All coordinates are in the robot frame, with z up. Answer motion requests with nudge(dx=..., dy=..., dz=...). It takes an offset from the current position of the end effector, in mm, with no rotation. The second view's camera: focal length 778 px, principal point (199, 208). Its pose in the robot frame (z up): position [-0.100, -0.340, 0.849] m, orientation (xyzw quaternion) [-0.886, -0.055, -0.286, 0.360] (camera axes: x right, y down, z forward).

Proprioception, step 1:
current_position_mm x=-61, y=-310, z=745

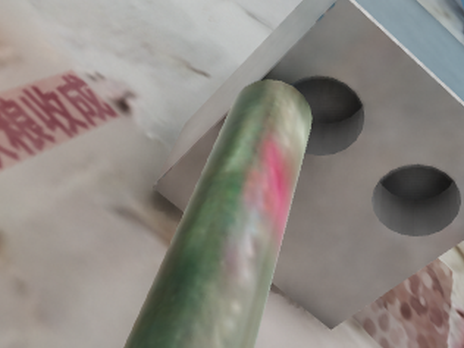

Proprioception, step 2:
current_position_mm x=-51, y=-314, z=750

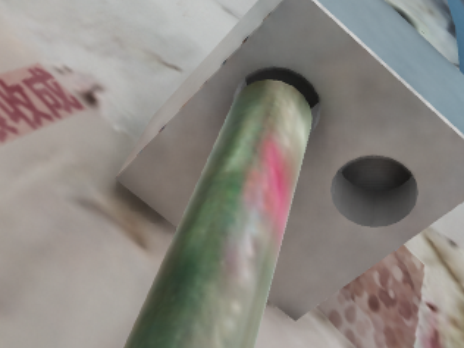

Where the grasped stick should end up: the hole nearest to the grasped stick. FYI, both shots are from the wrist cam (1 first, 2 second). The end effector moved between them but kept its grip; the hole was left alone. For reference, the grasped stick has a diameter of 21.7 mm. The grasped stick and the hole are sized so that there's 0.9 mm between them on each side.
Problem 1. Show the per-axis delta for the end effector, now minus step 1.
x=10, y=-4, z=5
